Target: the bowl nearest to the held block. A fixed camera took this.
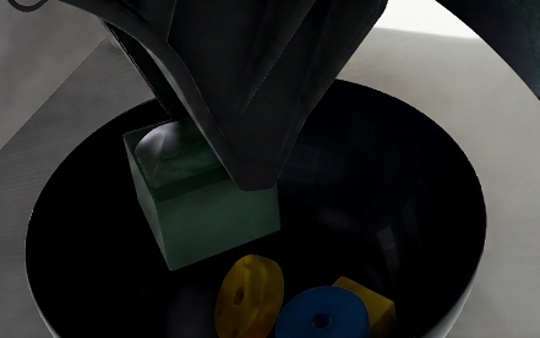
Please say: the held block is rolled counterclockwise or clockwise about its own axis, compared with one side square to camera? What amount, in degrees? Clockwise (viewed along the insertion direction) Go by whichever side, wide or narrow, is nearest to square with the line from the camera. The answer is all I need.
Counterclockwise, 13 degrees
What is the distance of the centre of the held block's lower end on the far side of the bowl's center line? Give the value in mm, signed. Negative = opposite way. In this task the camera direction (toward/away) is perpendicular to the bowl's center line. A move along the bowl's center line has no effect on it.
-26
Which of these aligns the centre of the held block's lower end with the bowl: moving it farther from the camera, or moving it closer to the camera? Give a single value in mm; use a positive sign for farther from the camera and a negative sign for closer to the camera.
26
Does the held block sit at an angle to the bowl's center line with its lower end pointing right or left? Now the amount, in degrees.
Right, 1 degree
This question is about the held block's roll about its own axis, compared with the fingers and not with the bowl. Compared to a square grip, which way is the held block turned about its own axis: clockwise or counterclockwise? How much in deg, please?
Clockwise, 10 degrees
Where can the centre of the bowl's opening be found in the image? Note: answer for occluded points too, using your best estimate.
[263, 199]
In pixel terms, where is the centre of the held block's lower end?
[208, 215]
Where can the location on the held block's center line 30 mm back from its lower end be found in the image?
[197, 147]
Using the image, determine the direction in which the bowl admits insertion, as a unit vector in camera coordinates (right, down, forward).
[-0.03, 0.81, 0.59]
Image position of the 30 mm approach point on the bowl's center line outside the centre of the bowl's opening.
[258, 139]
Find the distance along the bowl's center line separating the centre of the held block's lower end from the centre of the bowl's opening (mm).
21 mm
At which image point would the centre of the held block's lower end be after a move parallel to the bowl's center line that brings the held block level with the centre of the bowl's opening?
[214, 257]
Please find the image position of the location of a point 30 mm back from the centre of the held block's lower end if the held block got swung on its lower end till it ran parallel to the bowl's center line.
[199, 147]
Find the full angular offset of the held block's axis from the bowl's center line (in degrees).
1 degree
